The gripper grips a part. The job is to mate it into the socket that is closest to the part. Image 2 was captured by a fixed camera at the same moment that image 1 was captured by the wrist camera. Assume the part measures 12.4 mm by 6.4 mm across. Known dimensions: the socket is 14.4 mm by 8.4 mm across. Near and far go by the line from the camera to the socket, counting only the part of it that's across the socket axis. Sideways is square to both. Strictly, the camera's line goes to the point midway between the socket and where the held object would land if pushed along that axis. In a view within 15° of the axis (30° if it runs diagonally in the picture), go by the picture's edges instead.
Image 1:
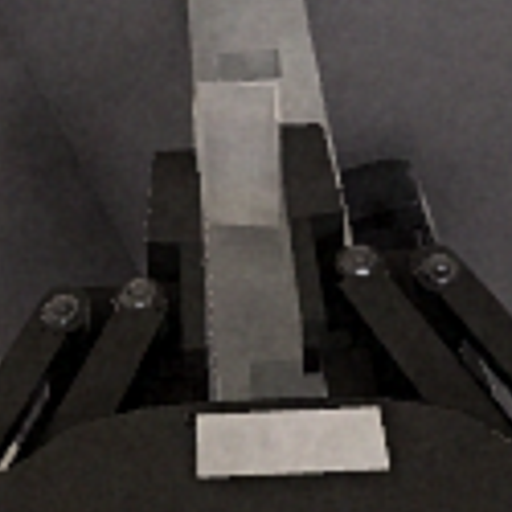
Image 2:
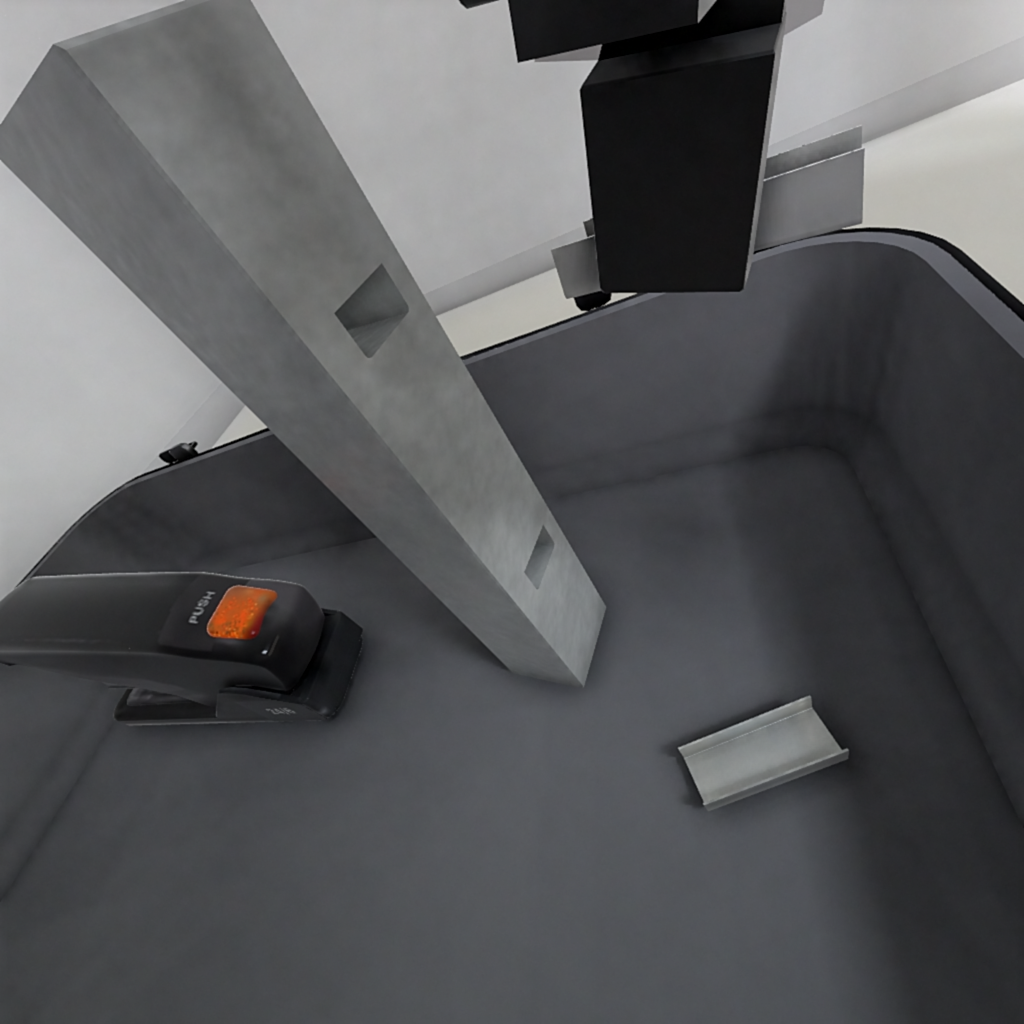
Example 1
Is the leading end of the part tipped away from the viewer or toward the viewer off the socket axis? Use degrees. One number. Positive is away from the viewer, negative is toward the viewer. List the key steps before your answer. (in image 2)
If it were straight, the part would be seen about 67° from end-on
It's seen about 66° from end-on
Its tail end leans 67 - 66 = 1° toward the viewer, so its leading end points away from the viewer
=> +1

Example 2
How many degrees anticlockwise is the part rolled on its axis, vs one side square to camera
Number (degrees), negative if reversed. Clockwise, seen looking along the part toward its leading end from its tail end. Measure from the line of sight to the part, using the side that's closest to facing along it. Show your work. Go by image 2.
Across its leading end, its midline runs from (568, 234) to (582, 283)
Square to the camera, that would run from (570, 233) to (580, 284)
So it's rolled about 12° anticlockwise
=> +12

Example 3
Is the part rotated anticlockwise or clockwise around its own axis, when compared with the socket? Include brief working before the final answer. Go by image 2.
Across its leading end, its midline runs from (568, 234) to (582, 283)
Matched to the socket, that would run from (566, 236) to (583, 281)
So it's rolled about 10° clockwise
=> clockwise

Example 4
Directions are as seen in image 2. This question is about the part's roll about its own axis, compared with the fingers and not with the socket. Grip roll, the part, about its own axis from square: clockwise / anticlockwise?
clockwise

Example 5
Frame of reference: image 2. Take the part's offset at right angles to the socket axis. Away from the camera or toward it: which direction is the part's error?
Away from the camera.

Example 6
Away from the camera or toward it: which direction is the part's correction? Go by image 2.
Toward the camera.
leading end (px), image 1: (244, 240)
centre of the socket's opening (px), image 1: (291, 384)
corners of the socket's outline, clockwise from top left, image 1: (246, 363), (329, 355), (338, 405), (251, 414)
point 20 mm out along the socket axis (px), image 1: (287, 307)
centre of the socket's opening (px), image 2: (375, 311)
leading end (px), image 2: (575, 259)
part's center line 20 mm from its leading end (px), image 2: (735, 211)
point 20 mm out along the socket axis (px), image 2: (475, 279)
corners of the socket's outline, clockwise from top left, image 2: (381, 262), (410, 309), (368, 360), (334, 313)
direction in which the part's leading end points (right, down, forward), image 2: [-0.83, -0.01, 0.55]
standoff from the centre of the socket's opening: 31.9 mm
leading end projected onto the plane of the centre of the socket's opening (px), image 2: (405, 310)
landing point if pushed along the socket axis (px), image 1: (253, 365)

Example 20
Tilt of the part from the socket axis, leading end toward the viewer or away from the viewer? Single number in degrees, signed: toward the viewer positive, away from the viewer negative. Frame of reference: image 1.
0
